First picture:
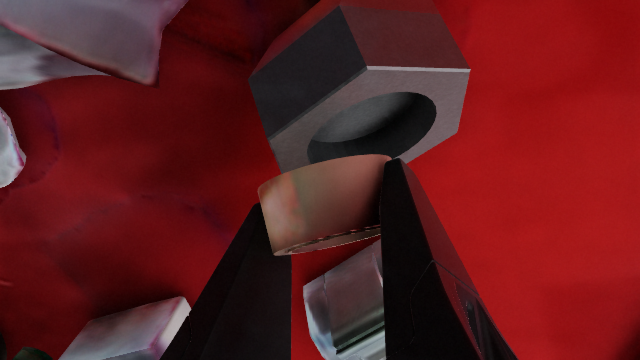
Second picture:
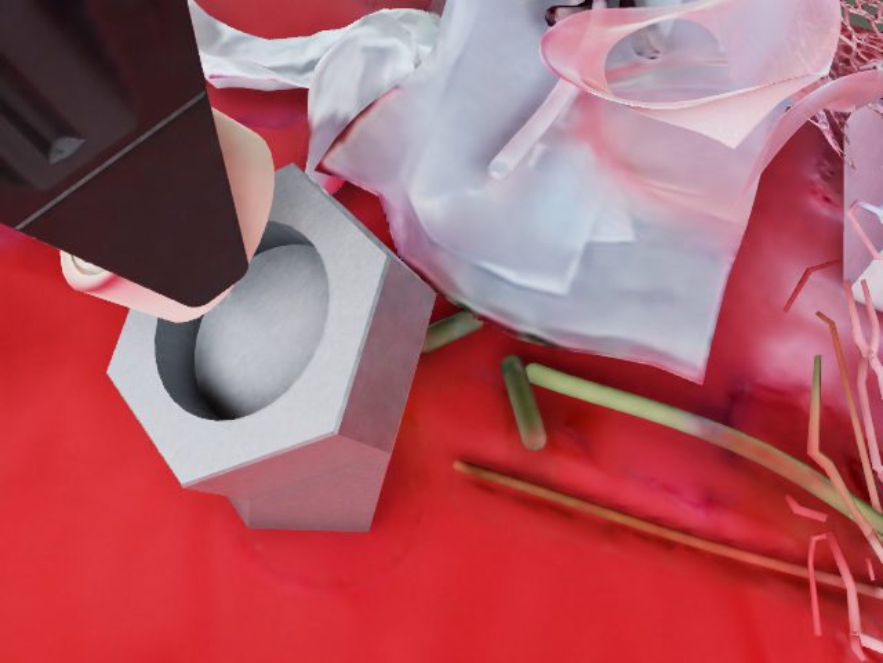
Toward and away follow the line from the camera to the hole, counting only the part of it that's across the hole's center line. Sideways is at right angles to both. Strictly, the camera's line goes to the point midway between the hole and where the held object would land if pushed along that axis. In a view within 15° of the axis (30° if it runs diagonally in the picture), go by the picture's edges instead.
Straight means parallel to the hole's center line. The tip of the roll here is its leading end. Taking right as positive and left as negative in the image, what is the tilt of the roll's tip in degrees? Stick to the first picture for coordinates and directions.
6°

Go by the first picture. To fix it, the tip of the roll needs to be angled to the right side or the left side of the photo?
It needs to be angled to the left side.

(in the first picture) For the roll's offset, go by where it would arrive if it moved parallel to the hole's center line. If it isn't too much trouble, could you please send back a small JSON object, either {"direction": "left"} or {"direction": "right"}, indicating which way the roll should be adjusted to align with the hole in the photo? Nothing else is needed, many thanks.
{"direction": "right"}

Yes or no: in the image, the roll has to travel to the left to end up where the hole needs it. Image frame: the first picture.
No

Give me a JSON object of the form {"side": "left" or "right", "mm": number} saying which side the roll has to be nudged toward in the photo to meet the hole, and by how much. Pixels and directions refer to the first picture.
{"side": "right", "mm": 16}

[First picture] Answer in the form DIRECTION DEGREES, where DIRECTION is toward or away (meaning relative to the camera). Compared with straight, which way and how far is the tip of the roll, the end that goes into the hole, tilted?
toward 13

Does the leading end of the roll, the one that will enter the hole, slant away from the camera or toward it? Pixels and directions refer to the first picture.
toward
